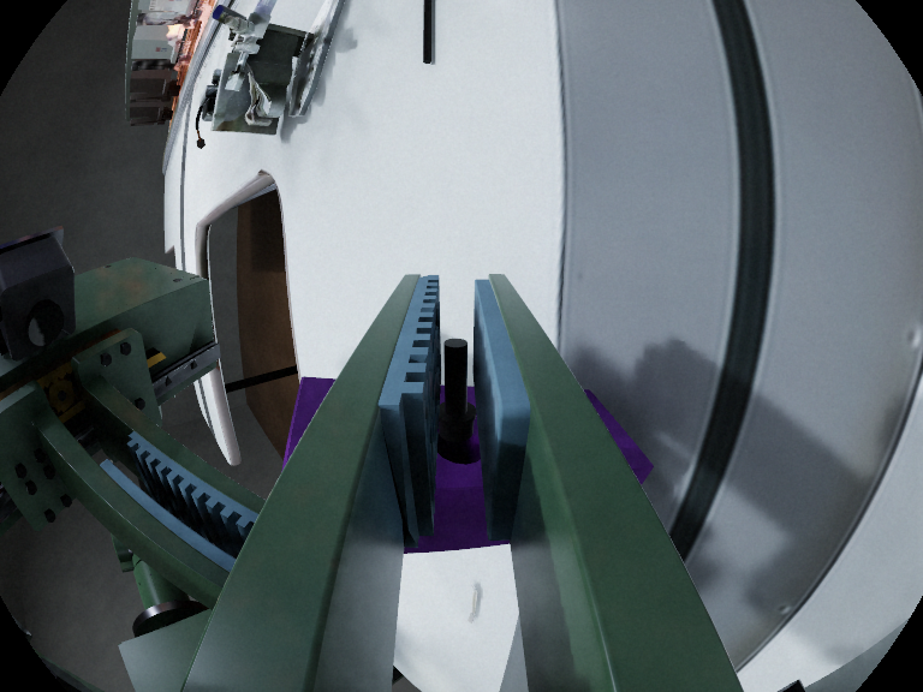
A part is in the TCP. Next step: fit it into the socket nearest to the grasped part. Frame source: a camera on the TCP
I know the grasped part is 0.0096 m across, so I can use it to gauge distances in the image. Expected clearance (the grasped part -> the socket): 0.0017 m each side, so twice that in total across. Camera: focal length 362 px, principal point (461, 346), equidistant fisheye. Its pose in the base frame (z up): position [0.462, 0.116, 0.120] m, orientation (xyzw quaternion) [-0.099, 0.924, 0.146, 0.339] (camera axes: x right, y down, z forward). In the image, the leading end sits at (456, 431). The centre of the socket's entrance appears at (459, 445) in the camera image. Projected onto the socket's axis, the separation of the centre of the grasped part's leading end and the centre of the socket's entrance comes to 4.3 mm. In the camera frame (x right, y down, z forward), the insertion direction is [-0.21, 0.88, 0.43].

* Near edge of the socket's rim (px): (454, 463)
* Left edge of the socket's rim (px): (433, 438)
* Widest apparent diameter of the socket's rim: 53 px
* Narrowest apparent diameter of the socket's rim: 34 px
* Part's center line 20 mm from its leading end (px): (455, 355)
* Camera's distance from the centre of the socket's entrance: 9.0 cm
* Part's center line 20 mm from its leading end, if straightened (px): (475, 359)
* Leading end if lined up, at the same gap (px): (463, 432)
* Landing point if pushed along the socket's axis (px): (452, 444)
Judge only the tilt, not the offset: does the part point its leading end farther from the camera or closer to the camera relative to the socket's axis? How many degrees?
Closer, 1°
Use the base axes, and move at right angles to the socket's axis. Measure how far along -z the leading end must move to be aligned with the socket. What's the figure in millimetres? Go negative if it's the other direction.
1.1
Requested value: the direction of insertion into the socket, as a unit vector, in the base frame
[0.17, 0.99, 0.00]
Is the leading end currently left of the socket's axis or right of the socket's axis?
Left
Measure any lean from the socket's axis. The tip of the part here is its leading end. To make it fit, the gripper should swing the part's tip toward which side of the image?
Left
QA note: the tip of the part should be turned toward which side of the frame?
Left
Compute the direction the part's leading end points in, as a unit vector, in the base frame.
[-0.02, 0.99, -0.10]
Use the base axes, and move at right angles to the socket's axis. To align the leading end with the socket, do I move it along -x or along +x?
-x
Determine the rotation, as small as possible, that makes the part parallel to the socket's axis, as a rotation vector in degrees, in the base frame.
[6, -1, -10]
